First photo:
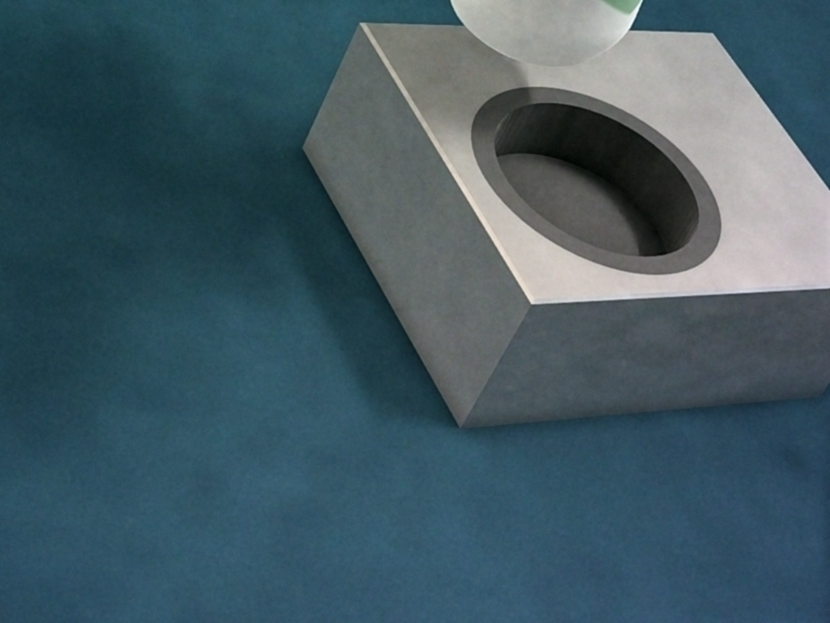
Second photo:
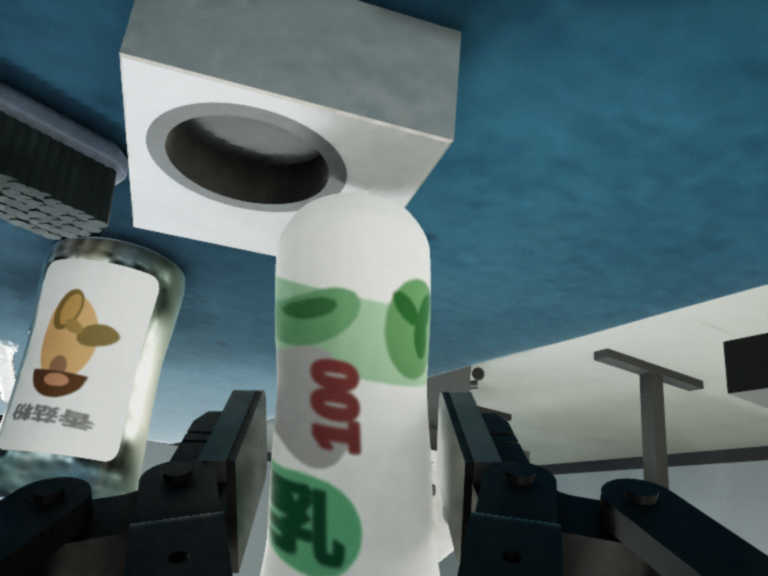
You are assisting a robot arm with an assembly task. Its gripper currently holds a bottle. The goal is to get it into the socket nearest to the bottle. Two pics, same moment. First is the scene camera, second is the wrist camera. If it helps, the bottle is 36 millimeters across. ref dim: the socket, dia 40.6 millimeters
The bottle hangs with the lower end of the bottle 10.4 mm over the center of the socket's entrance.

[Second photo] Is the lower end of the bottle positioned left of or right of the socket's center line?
Right
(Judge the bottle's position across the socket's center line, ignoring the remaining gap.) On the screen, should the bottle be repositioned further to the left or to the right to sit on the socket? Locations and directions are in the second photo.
It should be repositioned further to the left.
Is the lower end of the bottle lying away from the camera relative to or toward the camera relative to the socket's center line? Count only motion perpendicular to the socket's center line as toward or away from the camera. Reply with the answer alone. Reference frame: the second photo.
Toward
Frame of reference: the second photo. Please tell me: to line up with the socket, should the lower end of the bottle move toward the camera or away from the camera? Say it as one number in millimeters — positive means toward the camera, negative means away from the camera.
-5.7
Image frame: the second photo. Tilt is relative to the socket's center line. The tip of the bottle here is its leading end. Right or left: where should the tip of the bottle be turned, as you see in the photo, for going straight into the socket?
right
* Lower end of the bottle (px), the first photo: (518, 37)
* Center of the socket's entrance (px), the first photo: (597, 177)
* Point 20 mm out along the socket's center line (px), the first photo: (645, 94)
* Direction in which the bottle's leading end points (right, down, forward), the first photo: [-0.31, 0.76, 0.57]
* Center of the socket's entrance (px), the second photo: (248, 164)
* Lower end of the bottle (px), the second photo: (353, 209)
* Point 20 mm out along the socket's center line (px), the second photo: (234, 235)
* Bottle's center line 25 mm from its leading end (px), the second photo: (353, 306)
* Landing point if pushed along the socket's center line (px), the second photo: (358, 172)
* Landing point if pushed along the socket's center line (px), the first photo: (496, 80)
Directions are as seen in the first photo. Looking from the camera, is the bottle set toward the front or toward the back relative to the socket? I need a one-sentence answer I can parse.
It is set toward the back.
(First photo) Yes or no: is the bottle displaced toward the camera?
No
